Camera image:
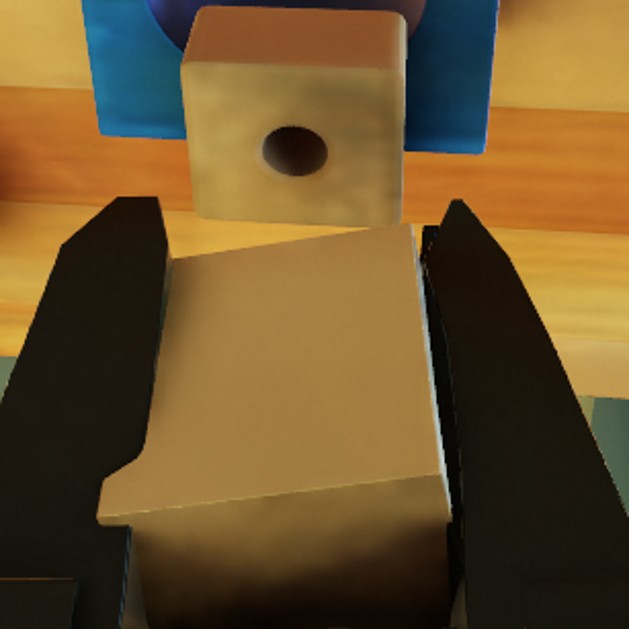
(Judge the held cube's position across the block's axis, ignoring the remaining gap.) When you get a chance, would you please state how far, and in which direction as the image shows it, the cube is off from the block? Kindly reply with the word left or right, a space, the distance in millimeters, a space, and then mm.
right 3.9 mm
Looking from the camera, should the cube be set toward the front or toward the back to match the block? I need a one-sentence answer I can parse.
It should be set toward the back.
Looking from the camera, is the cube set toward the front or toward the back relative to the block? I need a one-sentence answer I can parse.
It is set toward the front.
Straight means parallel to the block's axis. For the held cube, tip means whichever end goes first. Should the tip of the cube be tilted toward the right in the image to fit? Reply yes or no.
yes
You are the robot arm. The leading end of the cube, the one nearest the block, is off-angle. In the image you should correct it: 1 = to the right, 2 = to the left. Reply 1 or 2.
1
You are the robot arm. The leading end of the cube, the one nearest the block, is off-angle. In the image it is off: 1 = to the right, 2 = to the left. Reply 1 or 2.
2
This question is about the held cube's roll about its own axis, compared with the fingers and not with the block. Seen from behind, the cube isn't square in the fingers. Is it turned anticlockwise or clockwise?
anticlockwise
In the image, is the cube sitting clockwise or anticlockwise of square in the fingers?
anticlockwise
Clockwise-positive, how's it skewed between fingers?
-10.7°
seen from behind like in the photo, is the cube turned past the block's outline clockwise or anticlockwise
anticlockwise
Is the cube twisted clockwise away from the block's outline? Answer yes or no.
No
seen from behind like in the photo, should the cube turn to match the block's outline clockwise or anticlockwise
clockwise
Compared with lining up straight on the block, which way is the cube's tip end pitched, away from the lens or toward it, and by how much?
Away from the lens, 2.8°
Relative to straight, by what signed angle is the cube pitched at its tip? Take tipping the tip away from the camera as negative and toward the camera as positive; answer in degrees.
-2.8°
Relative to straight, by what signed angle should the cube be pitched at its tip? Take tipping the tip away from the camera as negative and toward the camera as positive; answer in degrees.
+2.8°
